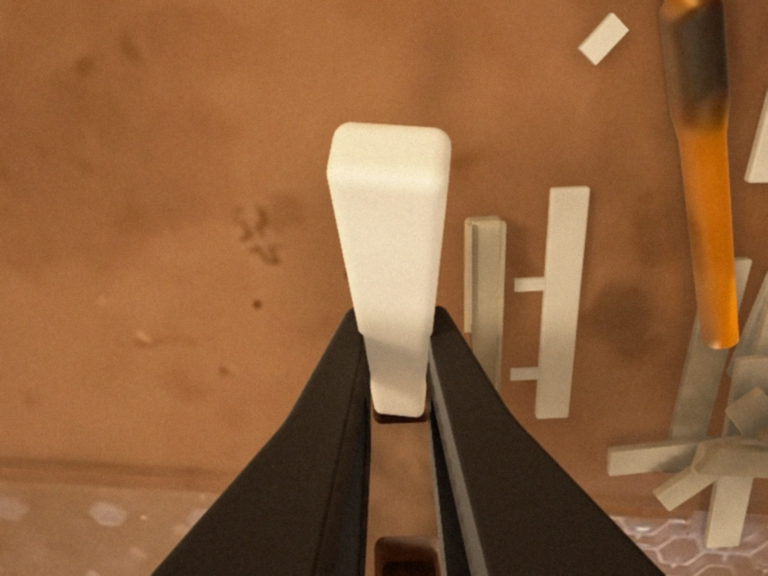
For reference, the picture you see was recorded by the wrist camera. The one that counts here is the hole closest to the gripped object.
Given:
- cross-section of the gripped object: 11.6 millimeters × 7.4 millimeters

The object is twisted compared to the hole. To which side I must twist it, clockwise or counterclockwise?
Counterclockwise
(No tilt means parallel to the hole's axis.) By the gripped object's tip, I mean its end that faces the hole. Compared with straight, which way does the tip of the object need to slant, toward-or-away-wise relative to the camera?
Toward the camera
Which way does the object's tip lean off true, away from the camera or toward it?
Away
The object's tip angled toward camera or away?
away
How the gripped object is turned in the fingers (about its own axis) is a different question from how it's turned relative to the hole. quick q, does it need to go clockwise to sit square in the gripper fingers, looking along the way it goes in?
no
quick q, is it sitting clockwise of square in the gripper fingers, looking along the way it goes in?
yes
